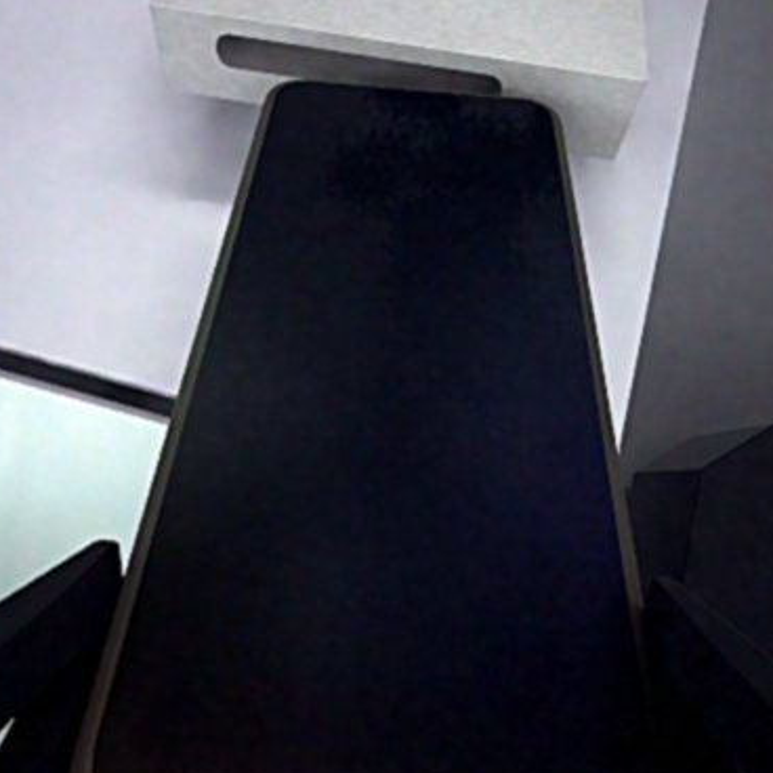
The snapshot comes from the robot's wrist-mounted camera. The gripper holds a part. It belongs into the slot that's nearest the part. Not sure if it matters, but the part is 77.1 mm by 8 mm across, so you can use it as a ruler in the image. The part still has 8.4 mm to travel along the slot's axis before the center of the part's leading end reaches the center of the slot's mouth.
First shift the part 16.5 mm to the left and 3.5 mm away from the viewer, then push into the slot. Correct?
Not yet. Tilt the part's tail end 5° to the left and 6° away from the viewer, pivoting on its leading end. Then make that move, and slide it straight in.

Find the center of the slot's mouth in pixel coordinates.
(357, 71)

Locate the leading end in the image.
(414, 96)

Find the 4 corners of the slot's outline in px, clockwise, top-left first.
(214, 31), (505, 77), (497, 109), (218, 65)

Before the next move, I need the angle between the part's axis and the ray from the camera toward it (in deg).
33

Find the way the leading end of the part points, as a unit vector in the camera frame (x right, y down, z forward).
[0.06, -0.74, 0.67]

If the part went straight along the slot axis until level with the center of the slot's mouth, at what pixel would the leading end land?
(418, 77)

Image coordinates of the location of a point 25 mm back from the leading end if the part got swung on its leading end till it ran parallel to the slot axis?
(400, 160)
